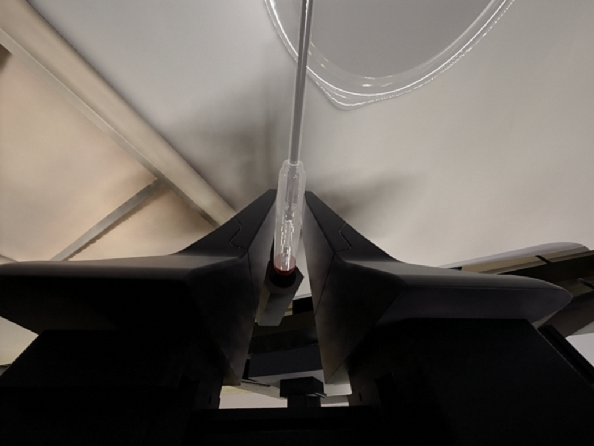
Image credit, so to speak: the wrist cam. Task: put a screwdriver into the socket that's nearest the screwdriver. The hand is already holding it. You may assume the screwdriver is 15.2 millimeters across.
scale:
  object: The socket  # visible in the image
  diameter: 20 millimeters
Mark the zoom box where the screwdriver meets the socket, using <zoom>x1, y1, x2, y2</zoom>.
<zoom>230, 210, 330, 310</zoom>
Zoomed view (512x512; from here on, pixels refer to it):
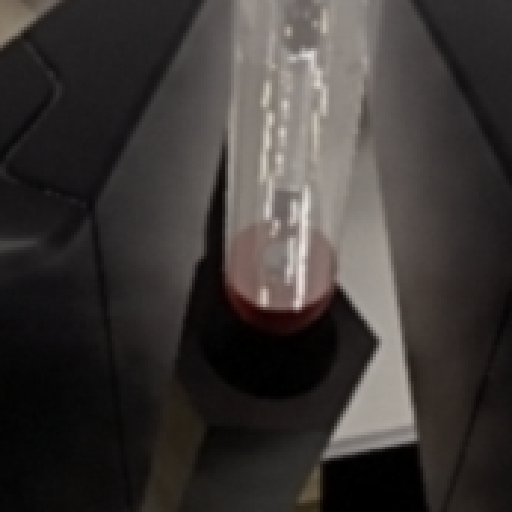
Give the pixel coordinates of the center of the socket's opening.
[268, 331]
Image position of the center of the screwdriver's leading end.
[278, 300]
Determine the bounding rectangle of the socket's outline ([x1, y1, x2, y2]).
[197, 271, 338, 398]
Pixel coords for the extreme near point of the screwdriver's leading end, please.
[264, 337]
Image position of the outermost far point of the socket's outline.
[290, 277]
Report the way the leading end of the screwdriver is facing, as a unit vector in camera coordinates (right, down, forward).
[-0.10, 0.76, 0.65]
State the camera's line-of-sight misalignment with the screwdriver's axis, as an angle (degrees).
35.3 deg
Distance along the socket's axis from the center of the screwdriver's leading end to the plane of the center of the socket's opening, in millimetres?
2.7 mm
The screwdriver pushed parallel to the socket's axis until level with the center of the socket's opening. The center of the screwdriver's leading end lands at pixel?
[273, 311]
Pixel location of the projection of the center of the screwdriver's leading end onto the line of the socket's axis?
[273, 320]
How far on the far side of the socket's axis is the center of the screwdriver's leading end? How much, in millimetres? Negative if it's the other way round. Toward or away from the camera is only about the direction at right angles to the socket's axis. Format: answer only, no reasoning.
+3.4
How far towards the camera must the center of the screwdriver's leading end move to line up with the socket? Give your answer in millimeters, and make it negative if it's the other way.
+3.4
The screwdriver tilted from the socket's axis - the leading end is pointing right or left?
right
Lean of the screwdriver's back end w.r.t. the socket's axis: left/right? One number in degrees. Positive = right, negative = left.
-9.6
